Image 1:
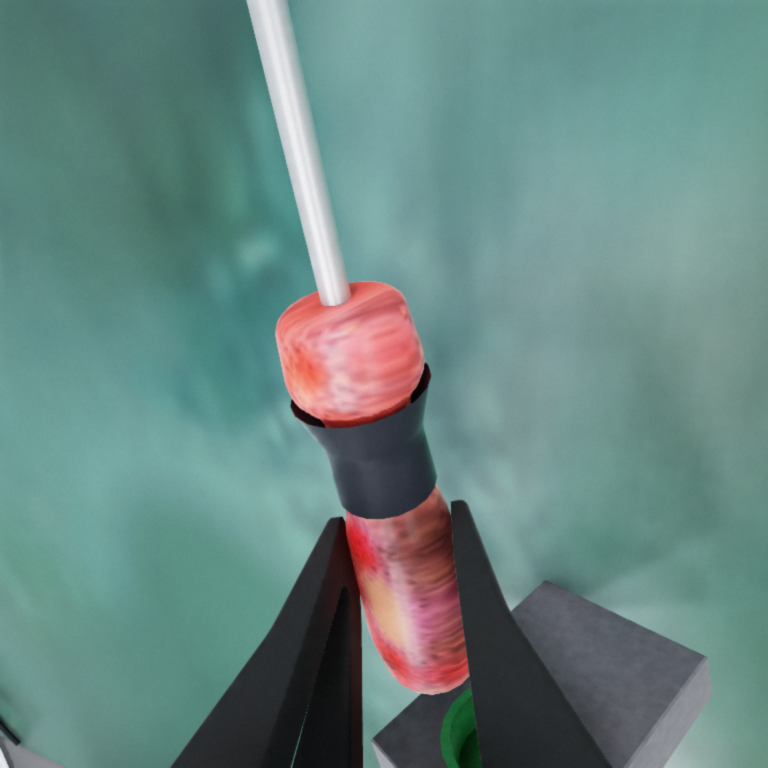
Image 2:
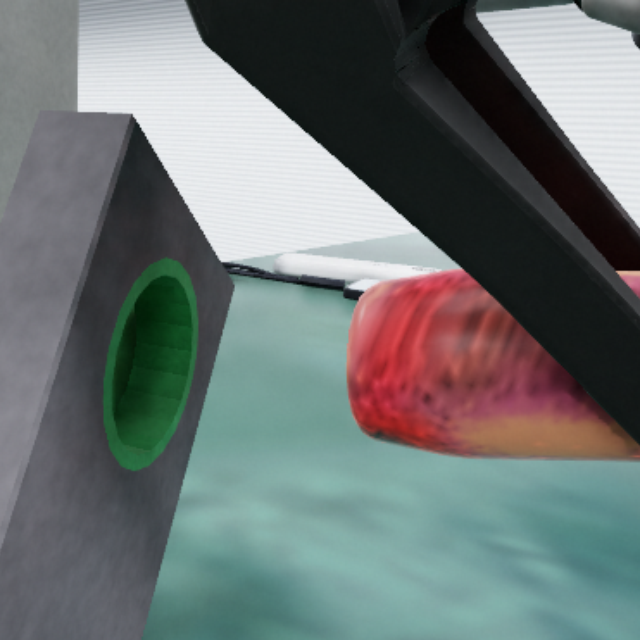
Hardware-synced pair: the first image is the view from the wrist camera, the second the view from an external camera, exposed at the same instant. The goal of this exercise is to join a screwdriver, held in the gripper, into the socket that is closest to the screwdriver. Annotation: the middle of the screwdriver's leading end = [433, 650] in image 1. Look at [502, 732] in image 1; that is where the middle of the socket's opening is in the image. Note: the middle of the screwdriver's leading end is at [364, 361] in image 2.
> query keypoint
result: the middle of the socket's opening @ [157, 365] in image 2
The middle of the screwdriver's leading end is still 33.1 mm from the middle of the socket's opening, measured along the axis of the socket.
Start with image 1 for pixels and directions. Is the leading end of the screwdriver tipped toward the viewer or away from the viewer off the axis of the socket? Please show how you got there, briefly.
Leading end at [433, 650]
50 mm back along its center line: [397, 521]
If it were straight, that would be at [387, 496]
The difference has a component of 22.8 px toward the viewer
At about 2.13 px/mm, that's 22.8 / 2.13 = 10.7 mm
Its rear end leans asin(10.7 / 50) = 12° that way, so its leading end points away from the viewer
So: Away
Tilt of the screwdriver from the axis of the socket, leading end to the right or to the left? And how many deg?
1 deg left
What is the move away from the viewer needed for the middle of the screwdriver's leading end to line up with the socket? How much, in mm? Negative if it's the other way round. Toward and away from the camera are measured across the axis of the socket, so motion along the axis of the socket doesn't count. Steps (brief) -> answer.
Image 1: leading end at [433, 650], socket at [502, 732]
Image 2: leading end at [364, 361], socket at [157, 365]
Let g be the gap along the axis, d the offset away from image 1's camera, and s the offset to the right in image 1
s ≈ -12.4 mm
In image 1 it looks 21.8 mm out along the axis: 0.62 g + 0.78 d + 0.04 s = 21.8
In image 2 it looks 34.4 mm out along the axis: 0.92 g + 0.29 d - 0.28 s = 34.4
Solving: g = 32.8 mm, d = 2.5 mm
So: -2.5
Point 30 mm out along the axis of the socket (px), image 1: [480, 653]
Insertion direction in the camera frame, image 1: [0.26, 0.92, 0.29]
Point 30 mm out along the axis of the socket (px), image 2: [329, 398]
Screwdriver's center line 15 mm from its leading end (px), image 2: [459, 363]
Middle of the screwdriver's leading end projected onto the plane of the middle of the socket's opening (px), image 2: [185, 331]
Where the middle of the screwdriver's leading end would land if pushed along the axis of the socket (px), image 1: [459, 737]
